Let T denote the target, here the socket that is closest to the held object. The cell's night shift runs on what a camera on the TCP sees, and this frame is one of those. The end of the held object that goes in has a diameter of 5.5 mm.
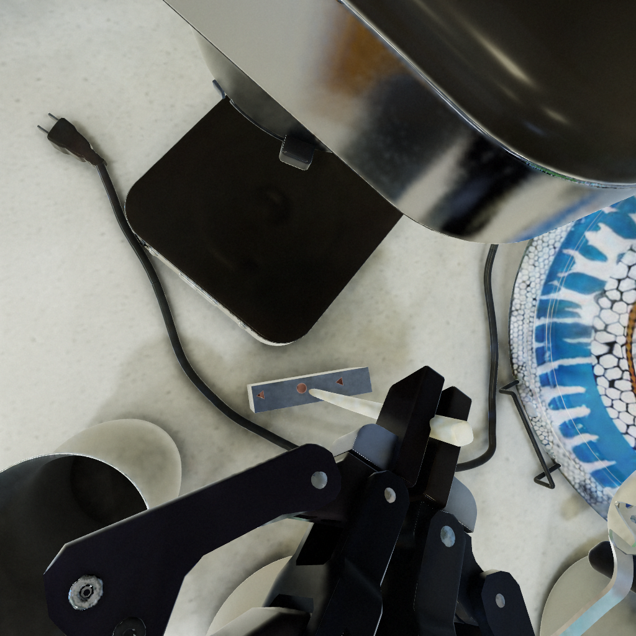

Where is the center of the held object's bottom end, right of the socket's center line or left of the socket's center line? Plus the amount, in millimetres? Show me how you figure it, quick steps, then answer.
Leading end at [310, 391], socket at [301, 388]
Gap along the axis ≈ 3.0 mm
Pushed straight in, it lands at [309, 391]
Its miss has a component of 7.7 px right
Scale that way ≈ 1.31 px/mm
Offset = 7.7 / 1.31 = 5.9 mm
=> 5.9 mm right

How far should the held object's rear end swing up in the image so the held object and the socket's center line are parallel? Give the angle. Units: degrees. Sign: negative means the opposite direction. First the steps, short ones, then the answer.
Leading end at [310, 391]
50 mm back along its center line: [324, 395]
If it were straight, that would be at [326, 394]
The difference has a component of 1.0 px down in the image
At about 1.6 px/mm, that's 1.0 / 1.6 = 0.6 mm
Its rear end leans asin(0.6 / 50) = 1° that way, so its leading end points up in the image
=> 1

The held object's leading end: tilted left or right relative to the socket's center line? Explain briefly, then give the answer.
Leading end at [310, 391]
50 mm back along its center line: [324, 395]
If it were straight, that would be at [326, 394]
The difference has a component of 2.2 px left
At about 1.53 px/mm, that's 2.2 / 1.53 = 1.4 mm
Its rear end leans asin(1.4 / 50) = 2° that way, so its leading end points right
=> right

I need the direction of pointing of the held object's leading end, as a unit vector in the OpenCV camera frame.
[-0.19, 0.11, 0.97]
